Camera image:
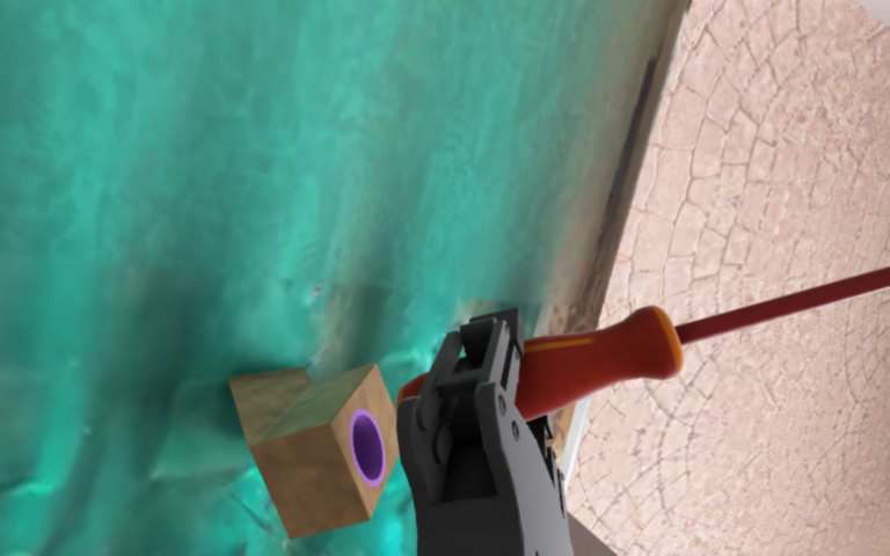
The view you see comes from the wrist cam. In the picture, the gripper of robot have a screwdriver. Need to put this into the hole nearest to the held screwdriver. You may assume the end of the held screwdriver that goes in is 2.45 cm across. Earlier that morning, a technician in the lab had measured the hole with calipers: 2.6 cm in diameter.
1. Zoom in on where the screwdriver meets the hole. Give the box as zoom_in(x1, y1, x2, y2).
zoom_in(310, 166, 700, 556)
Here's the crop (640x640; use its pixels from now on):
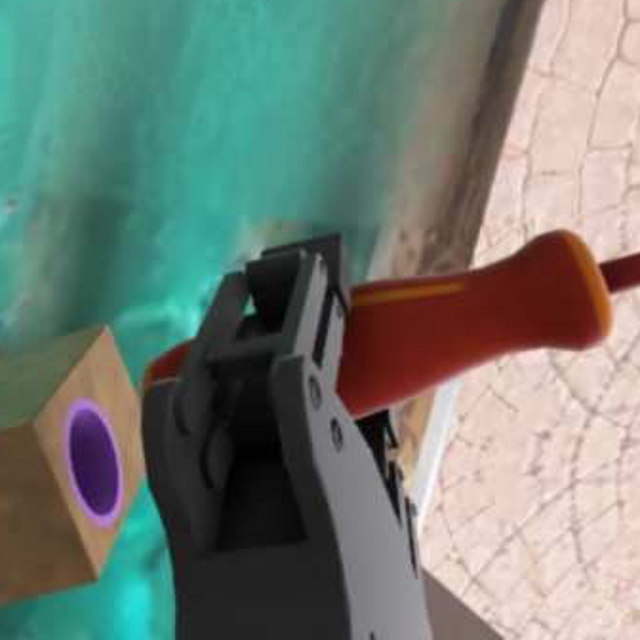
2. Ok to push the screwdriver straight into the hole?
No. Shift the screwdriver 8.6 mm toward the bottom of the picture and 16.7 mm away from the viewer. Then push it straight in.
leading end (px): (147,407)
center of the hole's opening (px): (95,460)
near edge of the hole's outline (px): (72,468)
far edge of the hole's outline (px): (115,454)
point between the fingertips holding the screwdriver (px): (330,322)
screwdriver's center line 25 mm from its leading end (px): (251,378)
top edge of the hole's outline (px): (83,408)
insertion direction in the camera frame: [-0.93, 0.31, 0.20]
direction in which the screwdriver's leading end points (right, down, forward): [-0.93, 0.31, 0.18]
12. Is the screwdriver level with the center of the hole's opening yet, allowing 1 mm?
no
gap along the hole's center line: 22.8 mm
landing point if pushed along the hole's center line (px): (57,433)
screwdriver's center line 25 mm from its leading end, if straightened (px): (250,378)
